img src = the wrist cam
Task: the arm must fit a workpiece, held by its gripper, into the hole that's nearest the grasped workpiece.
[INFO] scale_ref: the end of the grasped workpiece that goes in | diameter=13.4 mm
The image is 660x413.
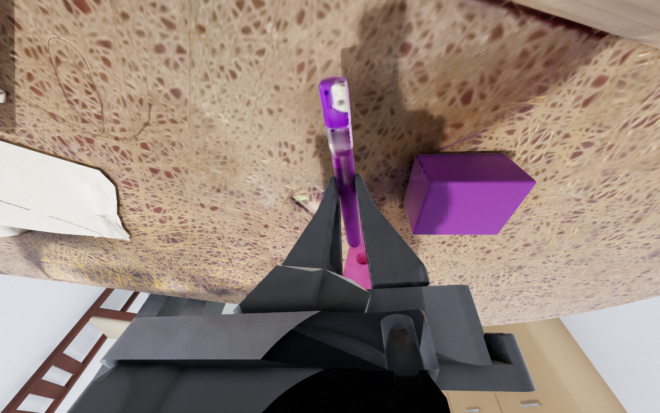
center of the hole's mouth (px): (363, 258)
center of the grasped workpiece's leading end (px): (354, 242)
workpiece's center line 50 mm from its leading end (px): (349, 203)
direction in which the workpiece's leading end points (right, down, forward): [0.16, 0.70, 0.70]
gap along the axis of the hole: 31.0 mm
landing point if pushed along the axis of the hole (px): (357, 261)
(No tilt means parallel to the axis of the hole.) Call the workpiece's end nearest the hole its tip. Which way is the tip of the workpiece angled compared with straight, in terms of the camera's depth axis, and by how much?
Away from the camera, 3°
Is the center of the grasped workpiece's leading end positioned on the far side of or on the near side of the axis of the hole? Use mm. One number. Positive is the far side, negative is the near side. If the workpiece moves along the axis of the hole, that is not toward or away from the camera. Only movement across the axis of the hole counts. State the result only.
-3.5
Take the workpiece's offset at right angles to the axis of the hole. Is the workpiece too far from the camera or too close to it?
Too close to the camera, by 3.5 mm.
